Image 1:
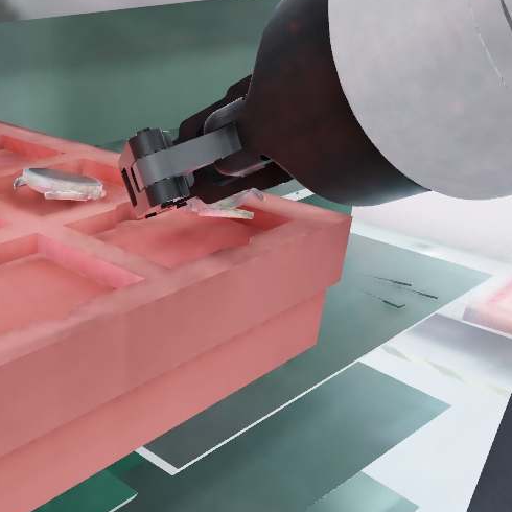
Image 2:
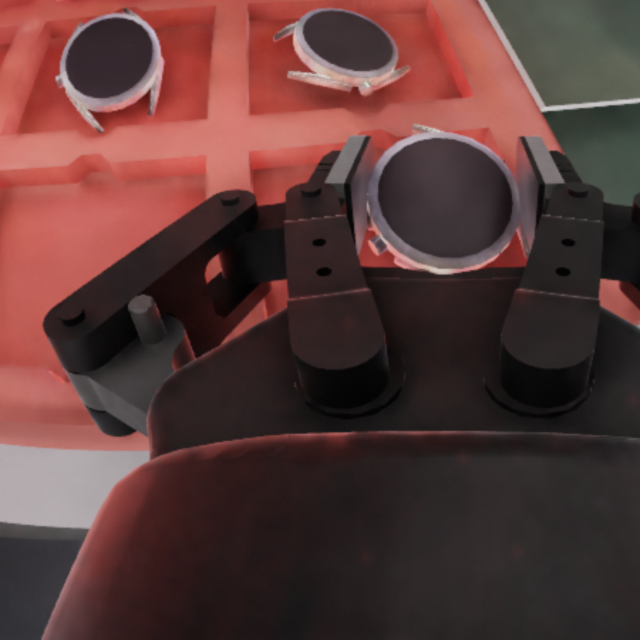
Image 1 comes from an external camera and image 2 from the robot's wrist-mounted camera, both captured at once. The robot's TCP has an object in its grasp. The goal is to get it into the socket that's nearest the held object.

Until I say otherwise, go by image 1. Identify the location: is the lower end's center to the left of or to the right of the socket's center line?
Right
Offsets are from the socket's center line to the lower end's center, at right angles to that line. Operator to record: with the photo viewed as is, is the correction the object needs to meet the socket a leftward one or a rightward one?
Leftward
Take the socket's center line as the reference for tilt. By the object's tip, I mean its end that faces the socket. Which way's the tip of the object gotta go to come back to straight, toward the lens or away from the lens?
Toward
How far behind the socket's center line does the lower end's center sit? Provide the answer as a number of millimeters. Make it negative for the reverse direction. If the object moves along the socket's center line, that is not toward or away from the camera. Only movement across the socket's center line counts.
7.7
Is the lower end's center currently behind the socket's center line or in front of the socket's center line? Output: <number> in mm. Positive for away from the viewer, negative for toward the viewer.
7.7
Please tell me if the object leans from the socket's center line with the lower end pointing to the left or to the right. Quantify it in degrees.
Left, 3 degrees
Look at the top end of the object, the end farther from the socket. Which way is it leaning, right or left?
Right
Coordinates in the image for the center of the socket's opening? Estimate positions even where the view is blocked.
[179, 222]
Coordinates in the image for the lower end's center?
[201, 199]
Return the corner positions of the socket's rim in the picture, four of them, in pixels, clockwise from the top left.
[55, 222], [180, 186], [303, 221], [177, 271]
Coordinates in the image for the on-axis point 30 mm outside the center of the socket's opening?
[183, 161]
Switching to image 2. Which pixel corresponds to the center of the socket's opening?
[397, 224]
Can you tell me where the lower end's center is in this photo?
[440, 210]
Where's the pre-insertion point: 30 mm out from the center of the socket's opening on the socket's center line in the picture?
[408, 168]
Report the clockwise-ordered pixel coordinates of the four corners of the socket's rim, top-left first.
[247, 141], [486, 119], [571, 305], [272, 371]
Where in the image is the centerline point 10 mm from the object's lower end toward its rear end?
[446, 195]
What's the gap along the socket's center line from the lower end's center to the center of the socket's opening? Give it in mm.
9.5 mm
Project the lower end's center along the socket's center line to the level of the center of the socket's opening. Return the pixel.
[435, 225]
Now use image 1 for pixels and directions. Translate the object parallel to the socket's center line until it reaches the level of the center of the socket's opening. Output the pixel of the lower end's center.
[199, 218]
